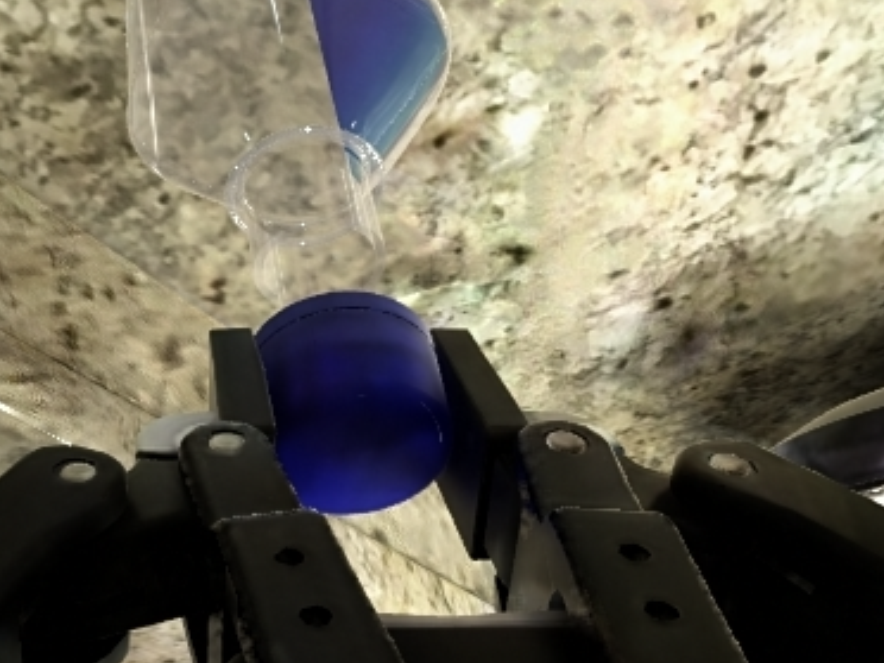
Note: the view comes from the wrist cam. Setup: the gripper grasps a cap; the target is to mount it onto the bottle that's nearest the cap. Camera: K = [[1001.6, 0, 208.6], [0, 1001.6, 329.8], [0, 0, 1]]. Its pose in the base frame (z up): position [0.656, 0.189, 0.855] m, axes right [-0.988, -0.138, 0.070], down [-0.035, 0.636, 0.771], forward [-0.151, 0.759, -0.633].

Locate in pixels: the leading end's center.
(338, 359)

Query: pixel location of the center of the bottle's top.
(319, 266)

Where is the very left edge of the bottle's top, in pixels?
(253, 280)

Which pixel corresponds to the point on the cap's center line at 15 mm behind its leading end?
(349, 428)

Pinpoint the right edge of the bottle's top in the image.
(387, 253)

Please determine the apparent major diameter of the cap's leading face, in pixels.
188

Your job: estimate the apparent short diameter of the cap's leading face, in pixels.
130

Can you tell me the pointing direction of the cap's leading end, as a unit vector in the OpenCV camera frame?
[-0.03, -0.69, 0.72]

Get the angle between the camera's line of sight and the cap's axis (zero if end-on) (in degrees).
46

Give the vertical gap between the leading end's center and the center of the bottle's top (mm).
26.2

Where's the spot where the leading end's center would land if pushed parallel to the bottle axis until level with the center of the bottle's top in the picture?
(316, 247)

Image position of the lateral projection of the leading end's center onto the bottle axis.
(341, 378)

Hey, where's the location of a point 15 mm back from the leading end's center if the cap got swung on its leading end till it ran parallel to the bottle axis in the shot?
(352, 434)

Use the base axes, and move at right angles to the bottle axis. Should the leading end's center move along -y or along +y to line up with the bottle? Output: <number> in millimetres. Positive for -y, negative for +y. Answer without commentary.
-5.2

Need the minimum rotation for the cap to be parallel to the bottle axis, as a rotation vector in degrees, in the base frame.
[-7, -3, 0]

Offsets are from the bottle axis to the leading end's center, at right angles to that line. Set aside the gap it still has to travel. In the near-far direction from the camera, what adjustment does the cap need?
Move it farther from the camera.

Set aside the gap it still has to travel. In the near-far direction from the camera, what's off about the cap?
It's too near the camera.

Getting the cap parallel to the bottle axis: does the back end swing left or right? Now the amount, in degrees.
1 degree right

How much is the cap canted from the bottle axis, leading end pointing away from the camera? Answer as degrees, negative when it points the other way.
7

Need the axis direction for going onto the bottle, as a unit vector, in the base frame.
[0.00, 0.00, -1.00]
